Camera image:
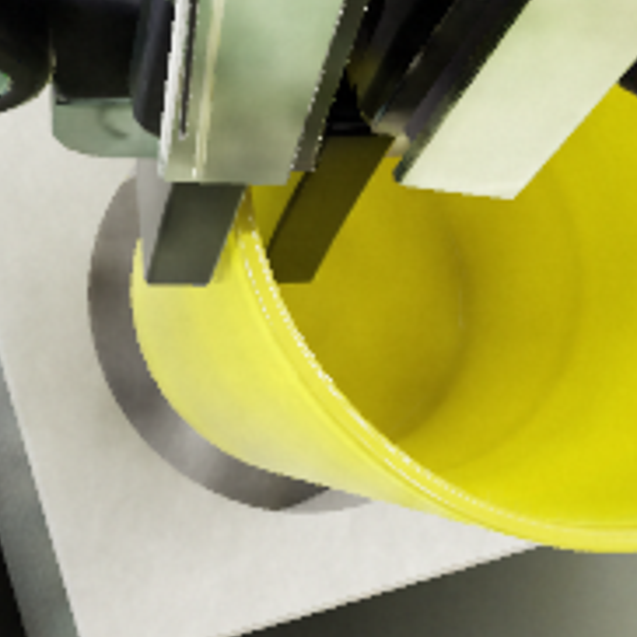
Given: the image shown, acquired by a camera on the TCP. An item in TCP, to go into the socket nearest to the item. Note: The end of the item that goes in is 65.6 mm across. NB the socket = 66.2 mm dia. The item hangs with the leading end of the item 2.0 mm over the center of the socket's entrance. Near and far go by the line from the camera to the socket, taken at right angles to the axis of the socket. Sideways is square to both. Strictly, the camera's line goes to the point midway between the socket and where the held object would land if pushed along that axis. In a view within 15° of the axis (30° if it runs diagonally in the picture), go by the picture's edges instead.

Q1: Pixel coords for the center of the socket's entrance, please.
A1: (297, 300)
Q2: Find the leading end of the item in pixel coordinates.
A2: (301, 299)
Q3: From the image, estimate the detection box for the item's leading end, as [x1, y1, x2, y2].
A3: [130, 129, 469, 475]
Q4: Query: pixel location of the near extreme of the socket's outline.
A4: (108, 387)
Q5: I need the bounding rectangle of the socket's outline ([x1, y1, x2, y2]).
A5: [88, 95, 502, 513]
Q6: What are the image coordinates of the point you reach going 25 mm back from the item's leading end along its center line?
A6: (367, 269)
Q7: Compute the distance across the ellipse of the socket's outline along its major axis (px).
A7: 427
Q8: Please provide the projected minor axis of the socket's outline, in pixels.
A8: 404
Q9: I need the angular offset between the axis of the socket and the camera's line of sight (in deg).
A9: 20
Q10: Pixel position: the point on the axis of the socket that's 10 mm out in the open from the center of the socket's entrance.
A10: (318, 290)
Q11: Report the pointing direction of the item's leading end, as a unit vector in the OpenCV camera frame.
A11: [-0.12, 0.17, 0.98]
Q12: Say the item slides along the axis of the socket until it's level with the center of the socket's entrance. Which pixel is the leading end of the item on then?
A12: (297, 301)
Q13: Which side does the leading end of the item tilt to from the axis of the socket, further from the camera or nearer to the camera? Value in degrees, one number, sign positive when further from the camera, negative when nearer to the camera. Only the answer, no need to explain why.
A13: -3
